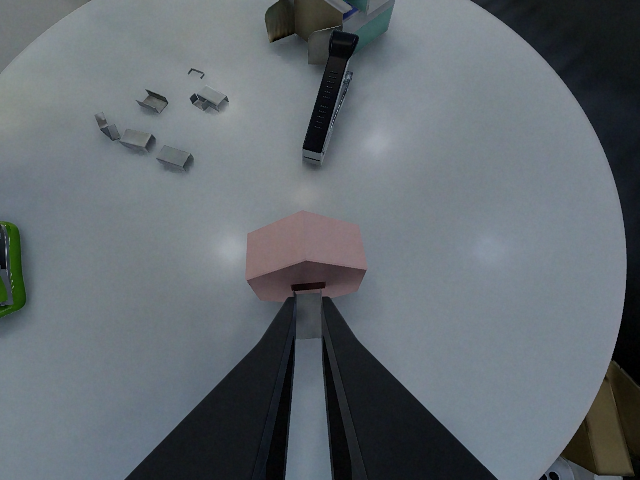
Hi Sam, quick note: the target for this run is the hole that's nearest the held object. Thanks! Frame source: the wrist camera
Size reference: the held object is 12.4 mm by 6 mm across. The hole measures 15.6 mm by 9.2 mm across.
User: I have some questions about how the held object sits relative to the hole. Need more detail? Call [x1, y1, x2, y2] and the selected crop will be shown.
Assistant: [260, 260, 360, 360]
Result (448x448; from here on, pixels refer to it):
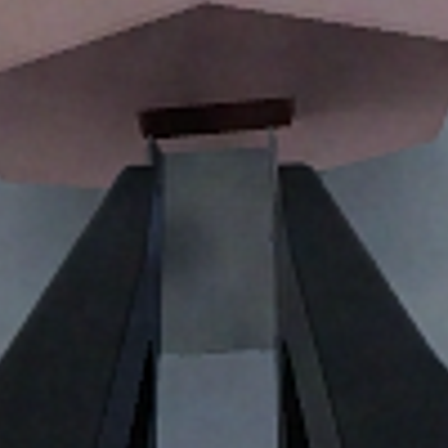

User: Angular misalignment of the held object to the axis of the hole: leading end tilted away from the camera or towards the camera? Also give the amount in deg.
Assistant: 1 deg away

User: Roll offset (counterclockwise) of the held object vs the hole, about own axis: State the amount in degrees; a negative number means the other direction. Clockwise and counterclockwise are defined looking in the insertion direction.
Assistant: 7

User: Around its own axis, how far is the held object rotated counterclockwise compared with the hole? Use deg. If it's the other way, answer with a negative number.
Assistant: 7

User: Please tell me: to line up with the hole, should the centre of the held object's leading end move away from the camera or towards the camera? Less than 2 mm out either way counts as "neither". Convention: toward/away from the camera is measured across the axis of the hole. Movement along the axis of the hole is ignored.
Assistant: neither

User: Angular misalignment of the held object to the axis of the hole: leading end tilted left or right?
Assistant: right
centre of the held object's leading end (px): (213, 141)
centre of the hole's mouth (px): (216, 119)
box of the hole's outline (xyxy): [135, 96, 295, 140]
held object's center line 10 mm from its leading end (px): (214, 243)
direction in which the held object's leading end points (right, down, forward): [-0.03, -0.86, 0.51]
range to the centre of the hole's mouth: 11.7 cm
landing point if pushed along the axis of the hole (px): (212, 118)
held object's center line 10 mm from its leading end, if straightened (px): (221, 243)
